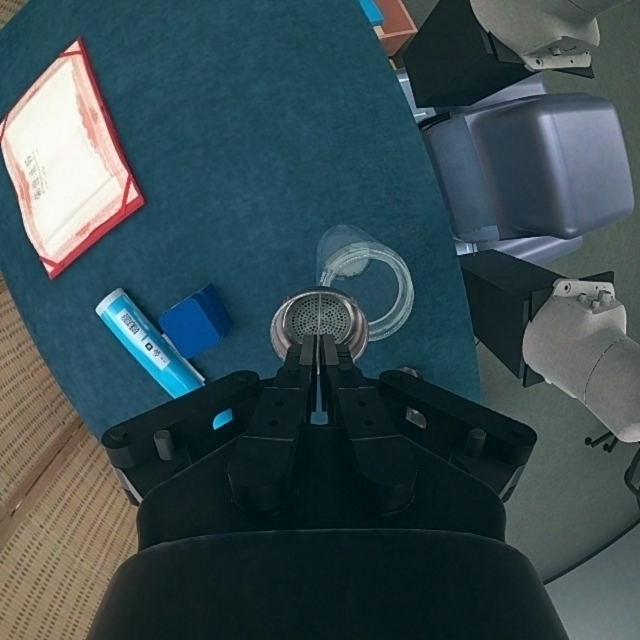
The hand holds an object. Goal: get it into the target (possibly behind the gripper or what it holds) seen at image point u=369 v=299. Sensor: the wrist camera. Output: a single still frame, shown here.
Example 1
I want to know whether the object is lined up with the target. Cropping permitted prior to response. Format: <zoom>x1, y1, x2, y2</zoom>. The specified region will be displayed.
<zoom>160, 160, 500, 500</zoom>
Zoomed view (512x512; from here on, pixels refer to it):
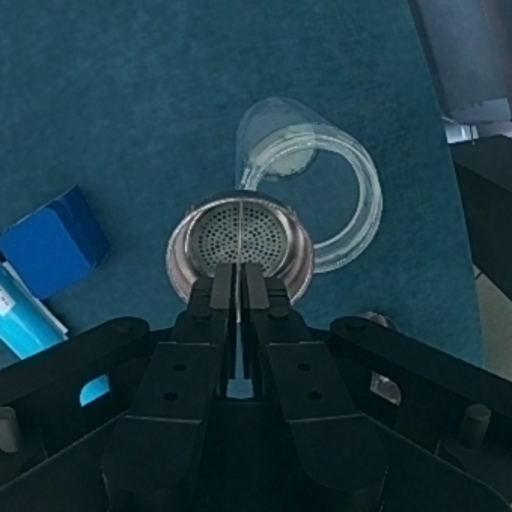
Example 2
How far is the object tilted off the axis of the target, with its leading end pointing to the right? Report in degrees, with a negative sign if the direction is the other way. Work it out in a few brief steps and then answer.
Leading end at (240, 244)
10 mm back along its center line: (240, 258)
If it were straight, that would be at (240, 254)
The difference has a component of 1.1 px to the left
At about 2.82 px/mm, that's 1.1 / 2.82 = 0.4 mm
Its rear end leans asin(0.4 / 10) = 2° that way, so its leading end points to the right
Final answer: +2
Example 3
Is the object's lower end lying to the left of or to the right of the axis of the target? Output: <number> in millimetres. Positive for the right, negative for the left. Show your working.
Leading end at (240, 244), target at (315, 210)
Gap along the axis ≈ 24.0 mm
Pushed straight in, it lands at (239, 222)
Its miss has a component of 77.1 px to the left
Scale that way ≈ 2.39 px/mm
Offset = 77.1 / 2.39 = 32.3 mm
Final answer: -32.3
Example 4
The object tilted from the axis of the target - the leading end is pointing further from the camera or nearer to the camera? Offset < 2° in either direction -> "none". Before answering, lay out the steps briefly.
If it were straight, the object would be seen about 22° from end-on
It's seen about 30° from end-on
Its rear end leans 30 - 22 = 8° further from the camera, so its leading end points nearer to the camera
Final answer: nearer
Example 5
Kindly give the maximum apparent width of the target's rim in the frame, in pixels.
124 px
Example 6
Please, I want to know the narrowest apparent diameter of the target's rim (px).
116 px
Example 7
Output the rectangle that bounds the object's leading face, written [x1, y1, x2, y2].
[181, 190, 297, 291]
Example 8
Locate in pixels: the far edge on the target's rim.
(328, 265)
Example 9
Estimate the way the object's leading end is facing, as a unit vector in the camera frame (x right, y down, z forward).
[-0.02, -0.50, 0.87]
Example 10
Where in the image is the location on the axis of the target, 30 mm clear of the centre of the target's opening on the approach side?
(328, 235)
